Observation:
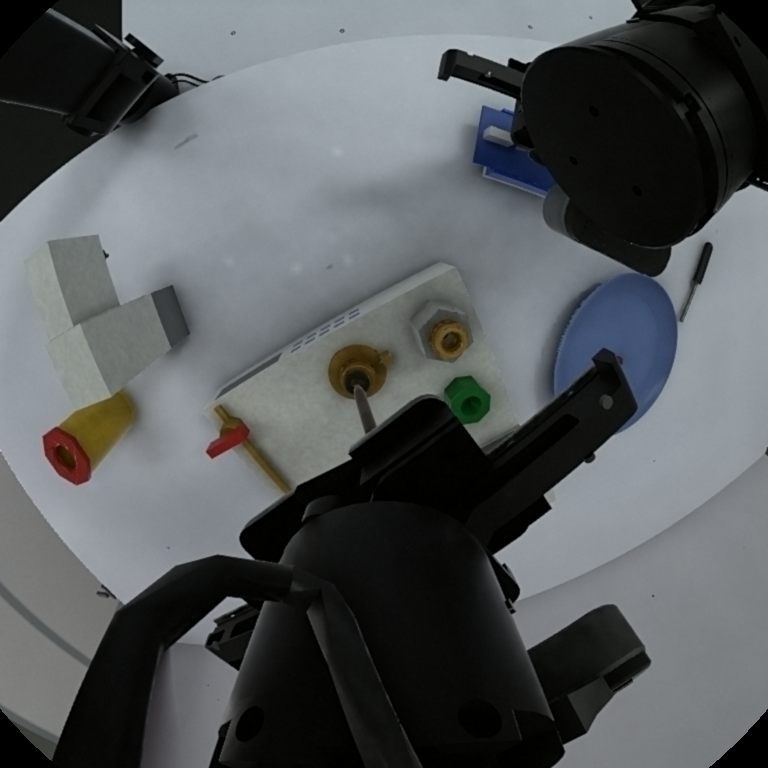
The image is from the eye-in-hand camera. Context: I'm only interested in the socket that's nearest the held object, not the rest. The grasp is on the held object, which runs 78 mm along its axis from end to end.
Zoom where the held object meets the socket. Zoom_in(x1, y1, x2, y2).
zoom_in(310, 340, 410, 440)
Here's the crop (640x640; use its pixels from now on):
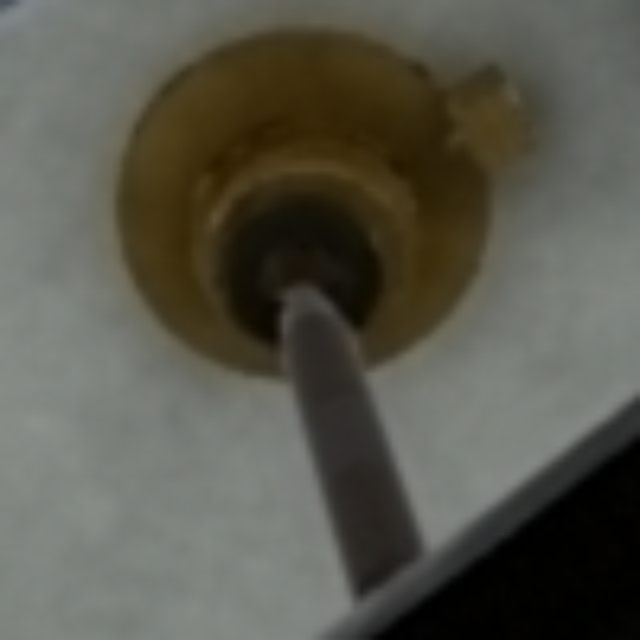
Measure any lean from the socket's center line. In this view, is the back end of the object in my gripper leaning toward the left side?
No
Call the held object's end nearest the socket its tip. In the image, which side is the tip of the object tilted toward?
Left
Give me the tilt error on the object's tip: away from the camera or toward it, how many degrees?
Toward the camera, 2°
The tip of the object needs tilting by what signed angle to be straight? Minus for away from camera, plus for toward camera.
-2°
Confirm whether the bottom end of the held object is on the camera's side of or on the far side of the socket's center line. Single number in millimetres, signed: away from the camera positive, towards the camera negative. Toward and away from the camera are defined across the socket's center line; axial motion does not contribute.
0.5
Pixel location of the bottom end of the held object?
(302, 298)
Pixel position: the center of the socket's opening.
(300, 284)
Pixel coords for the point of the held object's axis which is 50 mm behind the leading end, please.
(382, 550)
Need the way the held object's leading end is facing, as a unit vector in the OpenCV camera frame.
[-0.21, -0.44, 0.88]
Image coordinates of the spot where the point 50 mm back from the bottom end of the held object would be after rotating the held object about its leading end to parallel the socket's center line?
(321, 538)
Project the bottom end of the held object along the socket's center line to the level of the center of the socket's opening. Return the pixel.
(301, 289)
